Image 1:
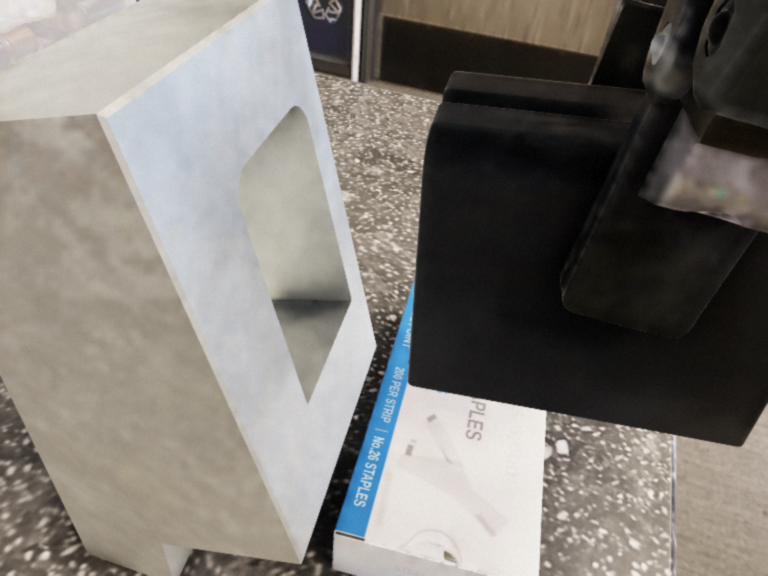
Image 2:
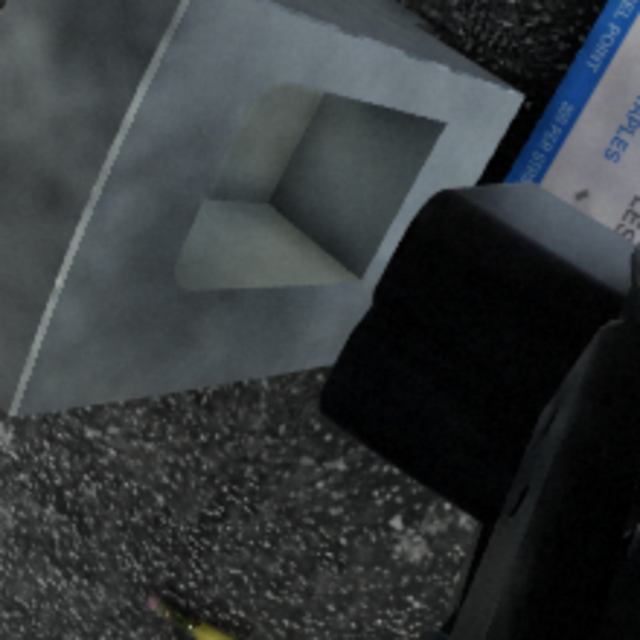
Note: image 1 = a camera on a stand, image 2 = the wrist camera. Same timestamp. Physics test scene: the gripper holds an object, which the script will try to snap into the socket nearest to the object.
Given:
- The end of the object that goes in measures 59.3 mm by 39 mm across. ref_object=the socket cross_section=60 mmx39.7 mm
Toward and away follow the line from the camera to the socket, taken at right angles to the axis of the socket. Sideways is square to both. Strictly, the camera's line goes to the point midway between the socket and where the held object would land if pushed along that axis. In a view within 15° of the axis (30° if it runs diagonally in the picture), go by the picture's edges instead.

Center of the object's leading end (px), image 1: [427, 227]
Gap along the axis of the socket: 29.4 mm
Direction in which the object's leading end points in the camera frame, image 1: [-0.98, -0.15, 0.16]
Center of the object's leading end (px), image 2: [428, 282]
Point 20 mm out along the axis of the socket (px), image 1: [387, 253]
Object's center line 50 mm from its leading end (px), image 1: [669, 261]
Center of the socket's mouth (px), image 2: [319, 197]
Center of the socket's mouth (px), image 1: [304, 253]
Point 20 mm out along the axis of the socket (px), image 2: [398, 259]
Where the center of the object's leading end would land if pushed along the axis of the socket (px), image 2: [307, 186]
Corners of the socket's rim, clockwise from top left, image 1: [301, 95], [352, 300], [307, 405], [229, 179]
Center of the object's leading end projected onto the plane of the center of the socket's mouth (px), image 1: [302, 229]
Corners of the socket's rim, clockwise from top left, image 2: [265, 75], [448, 122], [360, 282], [161, 292]
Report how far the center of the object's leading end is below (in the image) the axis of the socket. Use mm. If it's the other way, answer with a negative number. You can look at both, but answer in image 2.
-0.1
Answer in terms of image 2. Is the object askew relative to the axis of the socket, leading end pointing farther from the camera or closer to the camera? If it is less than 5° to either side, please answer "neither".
Closer
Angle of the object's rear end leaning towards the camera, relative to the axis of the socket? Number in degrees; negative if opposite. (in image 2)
-10
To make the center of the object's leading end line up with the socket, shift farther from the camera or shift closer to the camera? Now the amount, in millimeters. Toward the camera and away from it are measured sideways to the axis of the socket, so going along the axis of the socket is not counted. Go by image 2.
Farther, 5.7 mm
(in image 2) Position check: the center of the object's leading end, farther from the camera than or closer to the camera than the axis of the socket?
Closer
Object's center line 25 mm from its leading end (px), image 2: [559, 365]
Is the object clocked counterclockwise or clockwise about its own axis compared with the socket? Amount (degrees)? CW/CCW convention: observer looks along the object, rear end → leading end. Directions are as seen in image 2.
Clockwise, 2°
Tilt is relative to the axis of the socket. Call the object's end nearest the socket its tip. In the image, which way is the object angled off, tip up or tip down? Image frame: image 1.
Tip up
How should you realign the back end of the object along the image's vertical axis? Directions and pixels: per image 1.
Tilt it up
